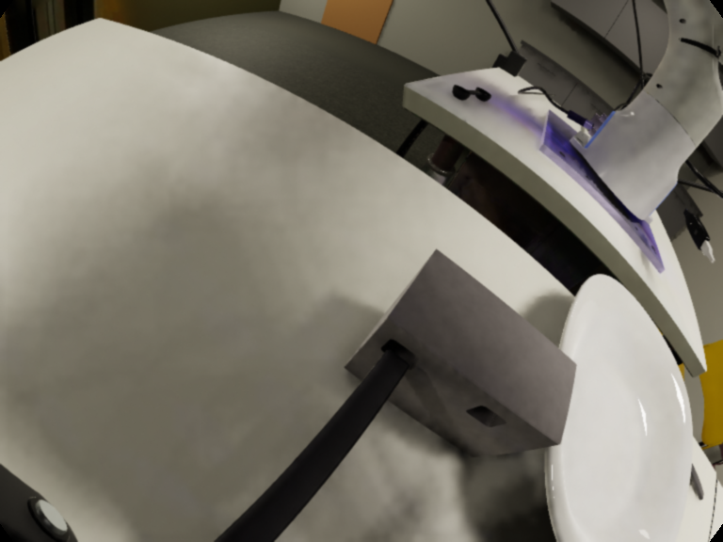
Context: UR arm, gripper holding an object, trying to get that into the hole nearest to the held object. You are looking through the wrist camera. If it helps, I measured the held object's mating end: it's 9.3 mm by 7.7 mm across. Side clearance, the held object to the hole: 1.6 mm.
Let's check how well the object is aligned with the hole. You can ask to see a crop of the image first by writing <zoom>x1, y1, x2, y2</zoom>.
<zoom>320, 300, 480, 460</zoom>
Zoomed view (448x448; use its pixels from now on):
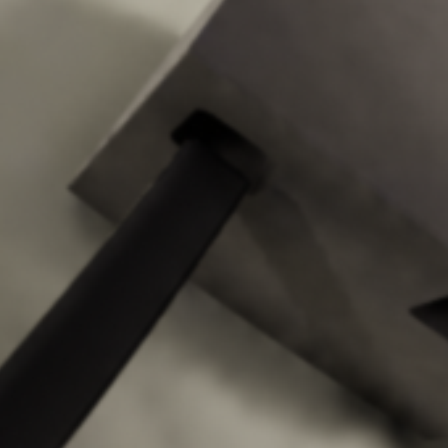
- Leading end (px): (214, 167)
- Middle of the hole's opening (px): (226, 154)
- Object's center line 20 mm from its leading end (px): (107, 309)
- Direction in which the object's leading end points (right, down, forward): [0.58, -0.58, 0.57]
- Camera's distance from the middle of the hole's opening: 9.8 cm
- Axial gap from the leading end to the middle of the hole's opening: 3 mm
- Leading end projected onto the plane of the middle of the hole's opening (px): (228, 145)
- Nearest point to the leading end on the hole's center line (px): (212, 175)
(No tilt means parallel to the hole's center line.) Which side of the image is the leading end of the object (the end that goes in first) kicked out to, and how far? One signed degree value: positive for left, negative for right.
-2°
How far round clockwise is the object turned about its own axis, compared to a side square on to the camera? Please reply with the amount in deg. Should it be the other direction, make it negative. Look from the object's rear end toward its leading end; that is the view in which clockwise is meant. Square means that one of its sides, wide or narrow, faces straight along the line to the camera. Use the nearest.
2
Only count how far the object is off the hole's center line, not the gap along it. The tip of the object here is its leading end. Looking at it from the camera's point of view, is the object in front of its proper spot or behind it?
front
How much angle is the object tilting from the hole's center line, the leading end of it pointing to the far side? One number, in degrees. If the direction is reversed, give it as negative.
-2
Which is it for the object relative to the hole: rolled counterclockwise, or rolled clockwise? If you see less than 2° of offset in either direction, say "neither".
Counterclockwise
